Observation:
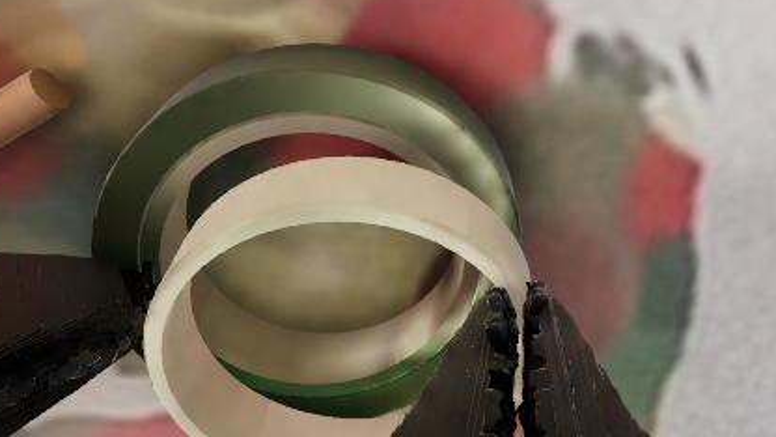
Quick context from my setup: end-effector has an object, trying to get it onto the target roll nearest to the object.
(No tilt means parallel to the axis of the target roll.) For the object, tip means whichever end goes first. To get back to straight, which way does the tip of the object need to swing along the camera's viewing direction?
Away from the camera
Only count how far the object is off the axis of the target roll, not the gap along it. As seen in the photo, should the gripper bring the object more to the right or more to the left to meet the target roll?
It should bring it more to the left.
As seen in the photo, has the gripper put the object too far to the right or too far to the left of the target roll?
It has put it too far to the right.
